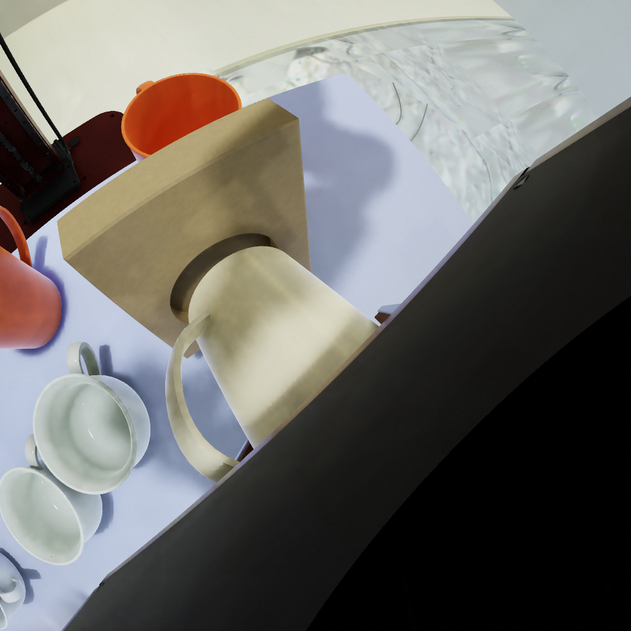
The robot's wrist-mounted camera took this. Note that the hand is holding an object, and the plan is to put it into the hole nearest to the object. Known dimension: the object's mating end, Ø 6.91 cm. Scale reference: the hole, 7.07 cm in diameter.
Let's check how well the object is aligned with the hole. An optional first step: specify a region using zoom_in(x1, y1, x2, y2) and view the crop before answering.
zoom_in(130, 170, 390, 430)
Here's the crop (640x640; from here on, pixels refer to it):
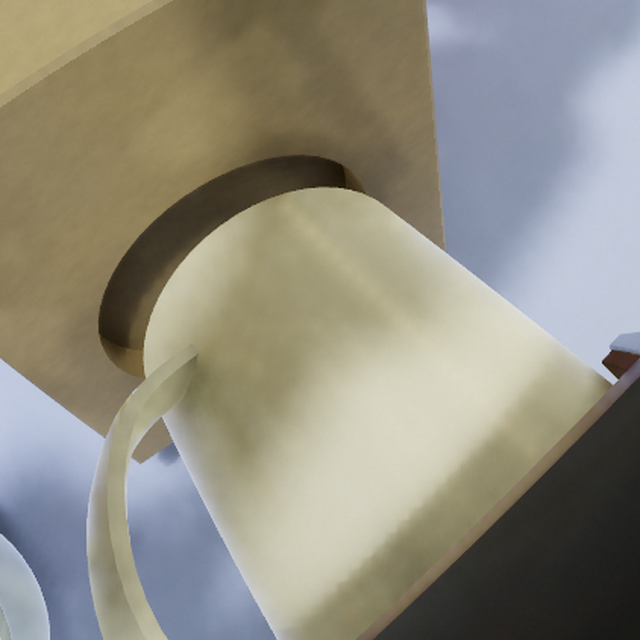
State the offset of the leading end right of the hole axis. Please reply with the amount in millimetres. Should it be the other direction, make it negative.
2.8
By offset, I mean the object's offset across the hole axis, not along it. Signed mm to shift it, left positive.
2.8 mm
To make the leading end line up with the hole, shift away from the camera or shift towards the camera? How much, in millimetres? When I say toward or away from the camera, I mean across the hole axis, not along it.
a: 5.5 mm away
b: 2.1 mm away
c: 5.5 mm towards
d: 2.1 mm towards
d
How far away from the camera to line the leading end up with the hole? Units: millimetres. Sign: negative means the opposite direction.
-2.1
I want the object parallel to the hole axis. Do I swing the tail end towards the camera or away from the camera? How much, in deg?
Away, 12.6°
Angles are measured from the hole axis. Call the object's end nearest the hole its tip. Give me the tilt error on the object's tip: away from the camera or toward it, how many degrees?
Away from the camera, 12.6°
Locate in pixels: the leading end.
(283, 320)
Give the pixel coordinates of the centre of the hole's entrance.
(239, 277)
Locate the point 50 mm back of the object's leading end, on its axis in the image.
(410, 474)
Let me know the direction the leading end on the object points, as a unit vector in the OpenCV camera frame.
[-0.60, -0.61, 0.52]
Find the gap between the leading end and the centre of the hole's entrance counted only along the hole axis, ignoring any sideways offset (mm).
14.7 mm
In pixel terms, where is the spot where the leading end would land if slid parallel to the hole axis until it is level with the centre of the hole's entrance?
(252, 275)
